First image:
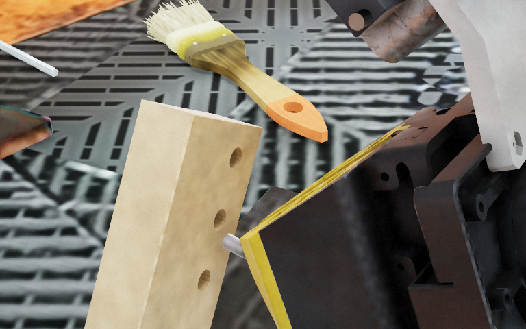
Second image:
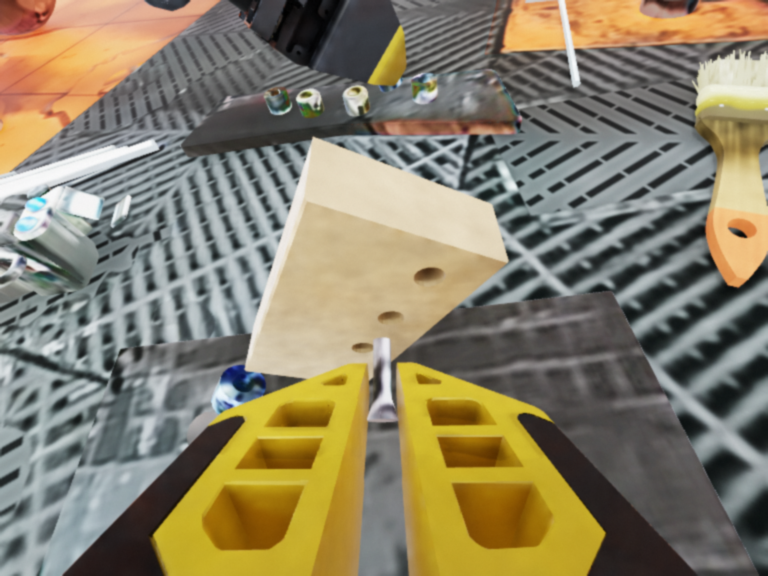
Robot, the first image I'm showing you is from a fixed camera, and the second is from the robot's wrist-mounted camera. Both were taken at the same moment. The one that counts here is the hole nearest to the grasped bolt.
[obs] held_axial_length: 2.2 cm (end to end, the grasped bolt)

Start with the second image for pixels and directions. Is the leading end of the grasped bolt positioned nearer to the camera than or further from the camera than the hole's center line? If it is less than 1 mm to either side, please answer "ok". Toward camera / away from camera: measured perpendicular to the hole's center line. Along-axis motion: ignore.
further

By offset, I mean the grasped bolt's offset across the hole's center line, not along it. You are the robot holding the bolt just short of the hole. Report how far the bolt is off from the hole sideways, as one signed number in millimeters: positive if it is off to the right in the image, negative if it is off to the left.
-2.9 mm

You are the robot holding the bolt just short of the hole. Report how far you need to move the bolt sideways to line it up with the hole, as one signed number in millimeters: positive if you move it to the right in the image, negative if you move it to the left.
+2.9 mm

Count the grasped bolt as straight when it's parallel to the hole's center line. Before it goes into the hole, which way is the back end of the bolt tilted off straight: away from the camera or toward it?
The back end is tilted 8° away from the camera.

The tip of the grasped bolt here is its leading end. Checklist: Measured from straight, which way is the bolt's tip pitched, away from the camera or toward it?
The tip is pitched 8° toward the camera.

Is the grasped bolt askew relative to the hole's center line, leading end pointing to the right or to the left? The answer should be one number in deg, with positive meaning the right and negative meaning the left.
1
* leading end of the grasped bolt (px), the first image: (225, 240)
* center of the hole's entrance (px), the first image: (219, 219)
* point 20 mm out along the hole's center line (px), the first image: (271, 237)
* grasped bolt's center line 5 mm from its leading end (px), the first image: (238, 246)
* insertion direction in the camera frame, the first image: [-0.86, -0.26, 0.44]
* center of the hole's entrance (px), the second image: (391, 318)
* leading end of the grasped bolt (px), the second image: (381, 340)
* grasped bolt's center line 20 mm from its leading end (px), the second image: (382, 412)
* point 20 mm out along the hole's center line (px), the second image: (393, 386)
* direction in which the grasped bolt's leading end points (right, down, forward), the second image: [-0.01, -0.89, 0.45]
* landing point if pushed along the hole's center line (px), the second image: (381, 327)
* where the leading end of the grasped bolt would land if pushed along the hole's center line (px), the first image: (215, 236)

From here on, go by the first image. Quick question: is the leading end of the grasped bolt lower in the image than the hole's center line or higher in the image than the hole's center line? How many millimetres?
lower, 5.8 mm

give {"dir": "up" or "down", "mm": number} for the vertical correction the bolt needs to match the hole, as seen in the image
{"dir": "up", "mm": 5.8}
